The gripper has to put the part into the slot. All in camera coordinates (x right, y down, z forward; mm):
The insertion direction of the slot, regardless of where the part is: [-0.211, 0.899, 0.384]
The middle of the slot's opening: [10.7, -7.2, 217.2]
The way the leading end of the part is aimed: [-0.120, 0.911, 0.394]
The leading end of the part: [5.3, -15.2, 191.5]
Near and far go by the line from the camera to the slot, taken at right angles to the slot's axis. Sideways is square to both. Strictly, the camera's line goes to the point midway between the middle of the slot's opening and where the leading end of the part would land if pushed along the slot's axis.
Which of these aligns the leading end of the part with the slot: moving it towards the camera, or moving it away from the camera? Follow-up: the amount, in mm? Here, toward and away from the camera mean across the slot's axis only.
21.4 mm away
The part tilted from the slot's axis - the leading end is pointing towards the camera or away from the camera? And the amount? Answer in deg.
1° away
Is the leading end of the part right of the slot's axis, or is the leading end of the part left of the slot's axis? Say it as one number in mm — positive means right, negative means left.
-6.5
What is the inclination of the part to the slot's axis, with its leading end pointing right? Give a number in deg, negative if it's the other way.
+5
